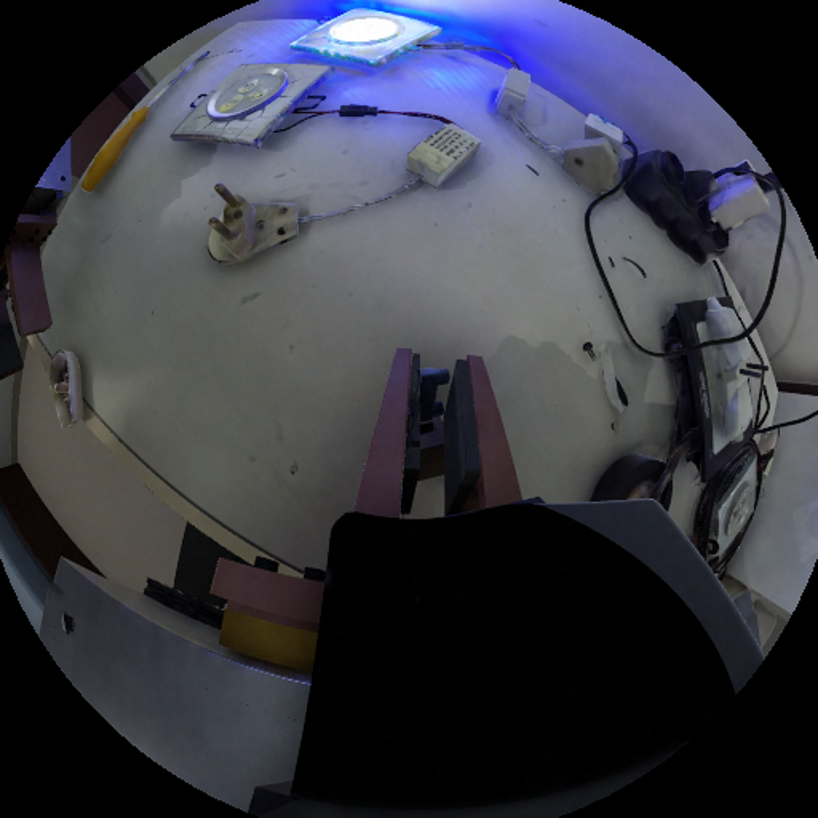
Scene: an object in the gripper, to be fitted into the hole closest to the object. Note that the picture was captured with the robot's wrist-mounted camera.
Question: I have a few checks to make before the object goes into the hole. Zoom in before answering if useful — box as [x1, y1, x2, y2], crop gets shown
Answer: [350, 320, 510, 480]
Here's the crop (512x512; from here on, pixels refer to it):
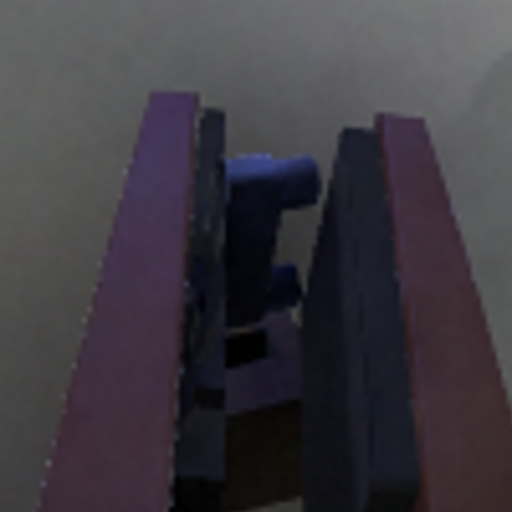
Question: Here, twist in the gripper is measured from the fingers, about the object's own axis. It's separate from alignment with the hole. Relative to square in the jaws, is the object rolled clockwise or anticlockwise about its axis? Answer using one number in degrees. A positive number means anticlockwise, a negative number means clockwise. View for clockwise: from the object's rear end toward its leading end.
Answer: 24
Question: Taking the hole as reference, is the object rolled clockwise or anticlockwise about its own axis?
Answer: anticlockwise
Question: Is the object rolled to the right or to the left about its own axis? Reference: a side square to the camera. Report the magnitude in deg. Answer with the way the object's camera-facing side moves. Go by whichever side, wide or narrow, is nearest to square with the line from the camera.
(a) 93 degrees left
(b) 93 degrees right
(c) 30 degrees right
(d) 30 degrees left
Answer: c
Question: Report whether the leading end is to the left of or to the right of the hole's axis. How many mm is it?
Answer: 3 mm right
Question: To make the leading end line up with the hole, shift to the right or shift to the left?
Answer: left
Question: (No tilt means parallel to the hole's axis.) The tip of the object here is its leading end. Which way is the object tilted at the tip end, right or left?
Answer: Left
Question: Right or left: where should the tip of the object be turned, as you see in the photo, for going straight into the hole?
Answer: right
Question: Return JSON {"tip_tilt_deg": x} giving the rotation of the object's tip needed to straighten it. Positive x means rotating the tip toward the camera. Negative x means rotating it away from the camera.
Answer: {"tip_tilt_deg": 4}
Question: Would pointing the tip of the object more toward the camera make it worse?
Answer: No
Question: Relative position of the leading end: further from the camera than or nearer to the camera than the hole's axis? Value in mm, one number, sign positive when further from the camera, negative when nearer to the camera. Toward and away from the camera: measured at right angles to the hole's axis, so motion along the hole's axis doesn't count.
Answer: -6
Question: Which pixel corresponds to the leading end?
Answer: (246, 316)
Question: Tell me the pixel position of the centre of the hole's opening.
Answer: (226, 352)
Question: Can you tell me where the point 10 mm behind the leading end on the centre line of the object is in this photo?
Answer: (258, 236)
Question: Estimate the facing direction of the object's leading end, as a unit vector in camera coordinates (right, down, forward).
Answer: [-0.07, 0.78, 0.62]
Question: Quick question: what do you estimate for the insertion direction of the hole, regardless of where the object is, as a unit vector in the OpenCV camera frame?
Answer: [0.13, 0.82, 0.56]
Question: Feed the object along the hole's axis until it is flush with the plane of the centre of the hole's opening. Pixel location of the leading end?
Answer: (254, 385)
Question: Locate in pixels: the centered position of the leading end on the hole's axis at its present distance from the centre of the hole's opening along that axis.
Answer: (216, 284)
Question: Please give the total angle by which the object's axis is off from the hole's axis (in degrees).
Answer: 12
